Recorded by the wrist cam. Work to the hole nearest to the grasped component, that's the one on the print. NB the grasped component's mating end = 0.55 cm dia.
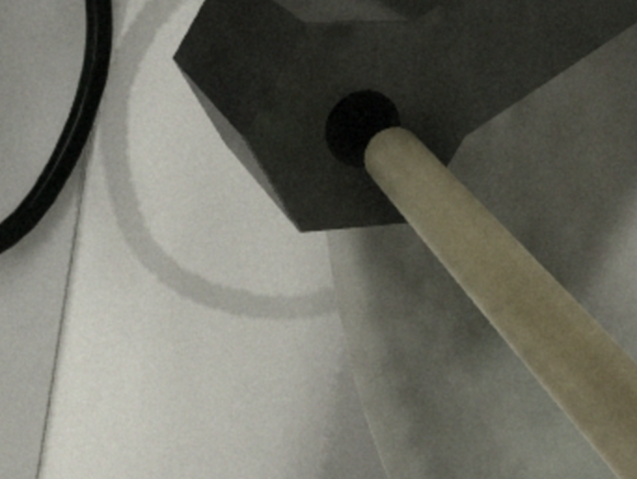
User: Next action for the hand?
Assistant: Tilt the grasped component's back end 4 degrees to the right, pivoting on its leading end. Move the grasped component 2.3 mm to the left and 2.3 mm toward the top of the picture. Then push it straight in.
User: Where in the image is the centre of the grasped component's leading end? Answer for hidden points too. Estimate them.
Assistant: (391, 154)
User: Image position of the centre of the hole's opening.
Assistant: (363, 129)
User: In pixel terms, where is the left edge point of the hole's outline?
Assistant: (324, 134)
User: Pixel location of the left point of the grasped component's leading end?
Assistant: (362, 157)
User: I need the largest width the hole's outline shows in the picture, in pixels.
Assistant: 81
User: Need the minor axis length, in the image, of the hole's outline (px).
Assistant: 72
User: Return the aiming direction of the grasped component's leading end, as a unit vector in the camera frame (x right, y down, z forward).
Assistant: [-0.33, -0.42, 0.84]
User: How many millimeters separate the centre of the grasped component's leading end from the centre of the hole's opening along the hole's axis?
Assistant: 1.2 mm
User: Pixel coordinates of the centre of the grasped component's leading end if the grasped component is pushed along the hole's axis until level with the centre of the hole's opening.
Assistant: (386, 149)
